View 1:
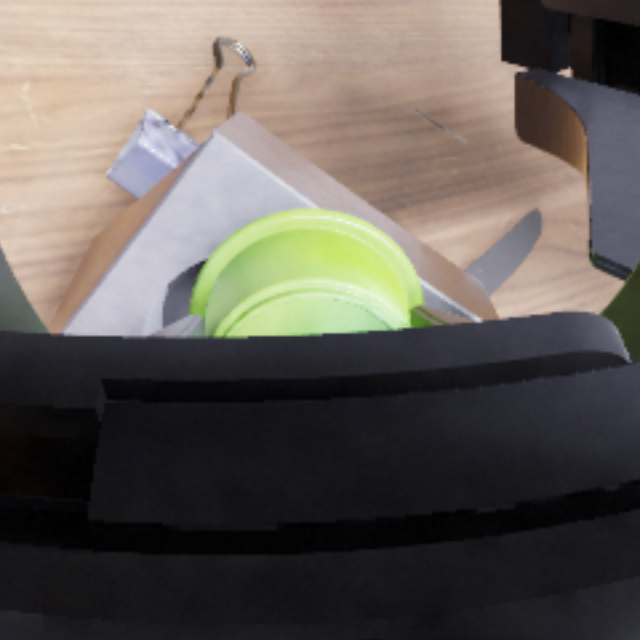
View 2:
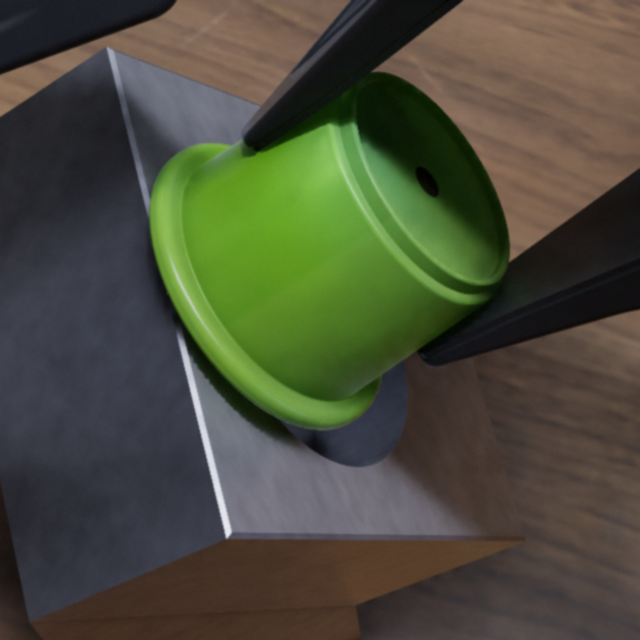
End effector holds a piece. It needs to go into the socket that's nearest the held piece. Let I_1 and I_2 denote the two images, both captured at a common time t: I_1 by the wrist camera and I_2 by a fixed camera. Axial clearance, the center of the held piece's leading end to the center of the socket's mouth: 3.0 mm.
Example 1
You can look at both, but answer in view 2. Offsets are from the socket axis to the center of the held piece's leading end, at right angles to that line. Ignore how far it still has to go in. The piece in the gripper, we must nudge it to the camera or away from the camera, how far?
Away from the camera, 14.2 mm.
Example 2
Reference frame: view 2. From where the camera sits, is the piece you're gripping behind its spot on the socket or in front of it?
In front
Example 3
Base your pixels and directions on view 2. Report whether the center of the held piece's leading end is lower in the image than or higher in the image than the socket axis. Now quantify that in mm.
Higher, 8.3 mm
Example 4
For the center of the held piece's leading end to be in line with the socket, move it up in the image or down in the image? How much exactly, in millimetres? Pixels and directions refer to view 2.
Down, 8.3 mm
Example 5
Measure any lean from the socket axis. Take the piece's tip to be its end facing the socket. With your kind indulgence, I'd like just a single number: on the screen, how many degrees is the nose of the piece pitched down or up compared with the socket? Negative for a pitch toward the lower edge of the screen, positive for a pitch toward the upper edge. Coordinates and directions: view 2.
-5°
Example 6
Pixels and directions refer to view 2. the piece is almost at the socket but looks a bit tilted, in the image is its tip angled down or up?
its tip is angled down.
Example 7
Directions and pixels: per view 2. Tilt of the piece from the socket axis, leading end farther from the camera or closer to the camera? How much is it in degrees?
Farther, 1 degree
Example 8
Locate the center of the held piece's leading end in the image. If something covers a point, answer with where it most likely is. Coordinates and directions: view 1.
(307, 318)
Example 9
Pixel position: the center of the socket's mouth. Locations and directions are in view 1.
(256, 360)
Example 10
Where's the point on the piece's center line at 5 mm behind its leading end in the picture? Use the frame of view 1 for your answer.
(308, 326)
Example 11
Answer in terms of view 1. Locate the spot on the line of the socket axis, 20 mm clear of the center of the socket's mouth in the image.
(244, 397)
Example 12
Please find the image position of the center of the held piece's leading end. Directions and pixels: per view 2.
(266, 288)
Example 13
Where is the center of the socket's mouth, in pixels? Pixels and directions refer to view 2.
(315, 320)
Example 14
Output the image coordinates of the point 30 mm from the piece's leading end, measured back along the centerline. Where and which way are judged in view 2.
(407, 194)
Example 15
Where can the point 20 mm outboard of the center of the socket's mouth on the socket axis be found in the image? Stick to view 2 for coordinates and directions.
(410, 273)
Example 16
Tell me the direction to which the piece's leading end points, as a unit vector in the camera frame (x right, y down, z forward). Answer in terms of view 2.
[-0.74, 0.43, 0.51]
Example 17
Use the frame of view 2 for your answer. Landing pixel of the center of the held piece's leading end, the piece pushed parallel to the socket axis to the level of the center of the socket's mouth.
(252, 295)
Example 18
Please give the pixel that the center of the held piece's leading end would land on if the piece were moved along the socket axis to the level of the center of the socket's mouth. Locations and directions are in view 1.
(308, 313)
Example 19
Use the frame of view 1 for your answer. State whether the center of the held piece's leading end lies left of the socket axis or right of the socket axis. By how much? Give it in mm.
Right, 8.7 mm
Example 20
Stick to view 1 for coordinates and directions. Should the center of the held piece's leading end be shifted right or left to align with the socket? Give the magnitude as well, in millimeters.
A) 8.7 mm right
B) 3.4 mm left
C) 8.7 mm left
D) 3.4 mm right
C
